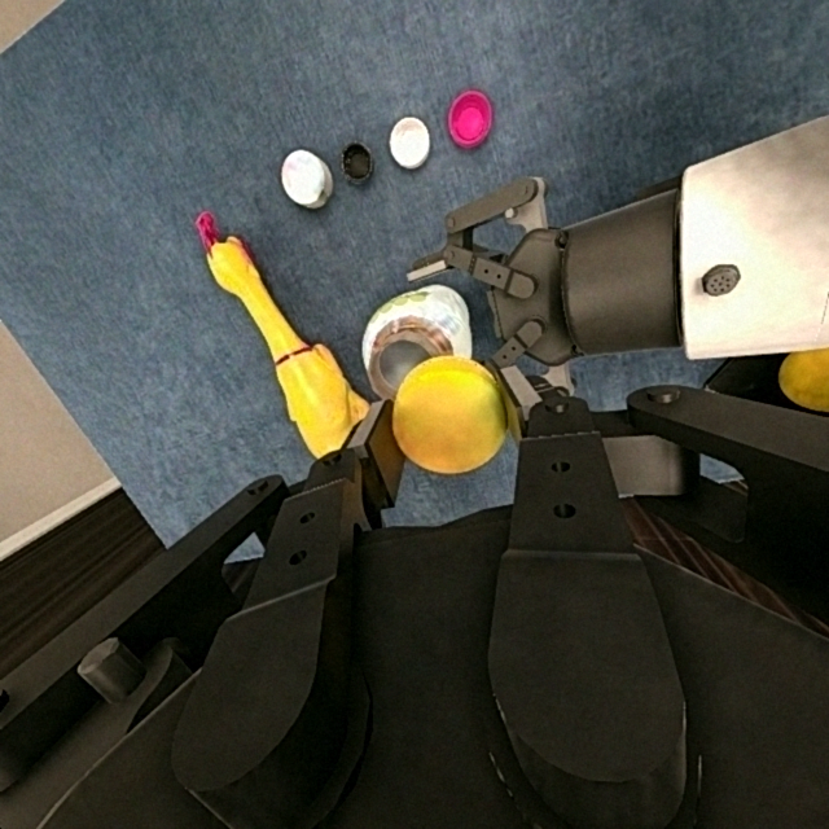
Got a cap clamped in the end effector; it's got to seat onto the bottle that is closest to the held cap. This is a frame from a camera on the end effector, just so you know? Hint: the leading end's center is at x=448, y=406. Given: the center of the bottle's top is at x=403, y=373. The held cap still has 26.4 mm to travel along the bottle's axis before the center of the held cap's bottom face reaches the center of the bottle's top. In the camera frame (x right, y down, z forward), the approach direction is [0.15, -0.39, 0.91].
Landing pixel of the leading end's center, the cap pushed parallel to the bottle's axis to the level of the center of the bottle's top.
x=451, y=385
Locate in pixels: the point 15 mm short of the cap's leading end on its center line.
x=449, y=423
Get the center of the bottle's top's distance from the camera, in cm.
15.3 cm
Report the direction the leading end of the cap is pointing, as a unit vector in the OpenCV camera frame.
[0.07, -0.40, 0.91]
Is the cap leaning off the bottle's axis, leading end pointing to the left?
Yes
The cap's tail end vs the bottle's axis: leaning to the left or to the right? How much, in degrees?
Right, 4.4 degrees
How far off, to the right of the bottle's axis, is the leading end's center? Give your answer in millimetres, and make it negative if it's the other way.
22.3
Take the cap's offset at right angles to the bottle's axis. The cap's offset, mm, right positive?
22.3 mm
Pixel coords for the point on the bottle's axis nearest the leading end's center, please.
x=390, y=392
